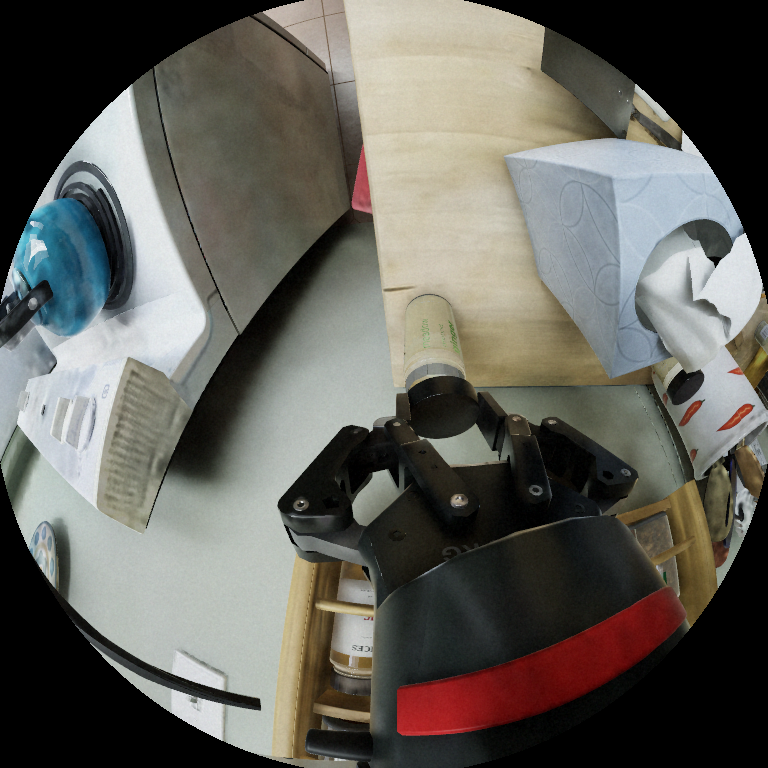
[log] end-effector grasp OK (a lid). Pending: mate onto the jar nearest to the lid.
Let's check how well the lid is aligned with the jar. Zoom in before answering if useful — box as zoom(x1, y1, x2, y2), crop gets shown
zoom(390, 330, 510, 450)
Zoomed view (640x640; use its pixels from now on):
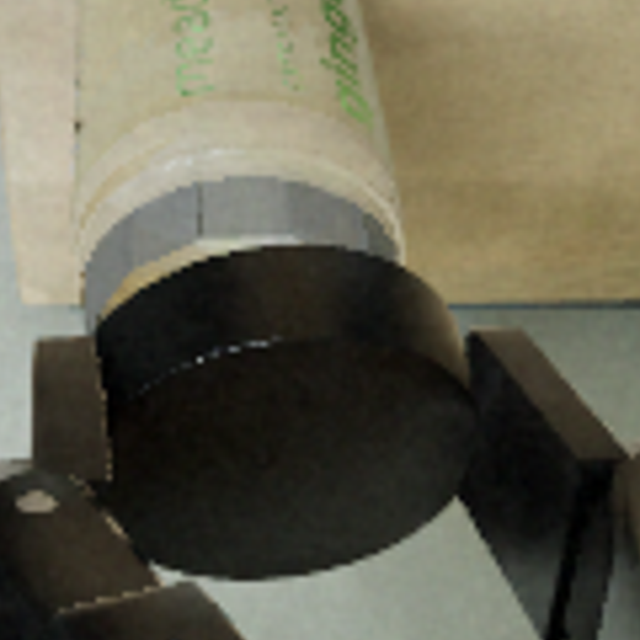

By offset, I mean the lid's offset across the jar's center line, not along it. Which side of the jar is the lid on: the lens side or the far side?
the lens side

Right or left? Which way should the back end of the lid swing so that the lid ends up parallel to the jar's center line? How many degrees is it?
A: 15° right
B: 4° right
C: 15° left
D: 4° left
D

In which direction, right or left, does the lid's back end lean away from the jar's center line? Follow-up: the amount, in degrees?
4° right

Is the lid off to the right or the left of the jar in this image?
The right

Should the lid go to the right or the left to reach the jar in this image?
The left
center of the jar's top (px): [245, 342]
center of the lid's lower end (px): [269, 382]
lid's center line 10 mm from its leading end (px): [279, 447]
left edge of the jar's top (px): [82, 353]
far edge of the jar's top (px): [251, 439]
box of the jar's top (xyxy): [84, 228, 405, 437]
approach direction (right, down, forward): [0.08, -0.74, 0.67]
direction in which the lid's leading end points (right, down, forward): [0.01, -0.72, 0.69]

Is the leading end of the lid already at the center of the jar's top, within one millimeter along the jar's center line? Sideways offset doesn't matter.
no
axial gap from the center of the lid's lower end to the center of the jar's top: 9.8 mm
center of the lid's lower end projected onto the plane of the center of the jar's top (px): [264, 323]
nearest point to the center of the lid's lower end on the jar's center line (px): [248, 401]
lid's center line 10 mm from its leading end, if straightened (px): [273, 448]
